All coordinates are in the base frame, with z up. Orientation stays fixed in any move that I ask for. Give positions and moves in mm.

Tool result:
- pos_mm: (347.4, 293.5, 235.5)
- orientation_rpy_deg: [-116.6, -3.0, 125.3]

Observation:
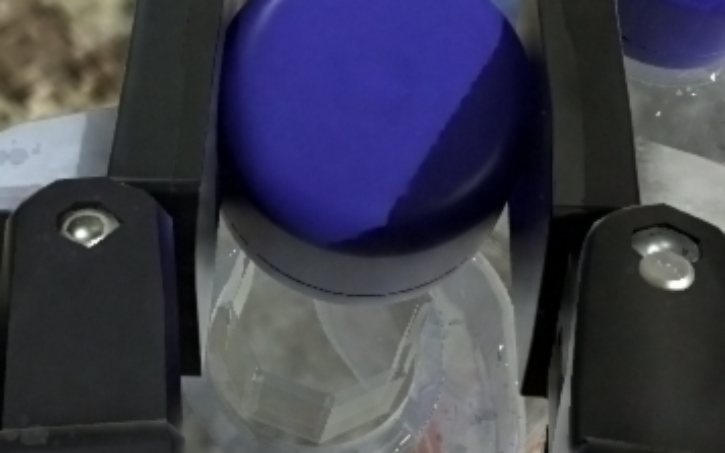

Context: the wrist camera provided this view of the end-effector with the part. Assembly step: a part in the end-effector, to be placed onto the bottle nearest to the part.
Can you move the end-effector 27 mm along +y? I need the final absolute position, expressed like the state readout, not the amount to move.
(347.4, 320.5, 235.5)
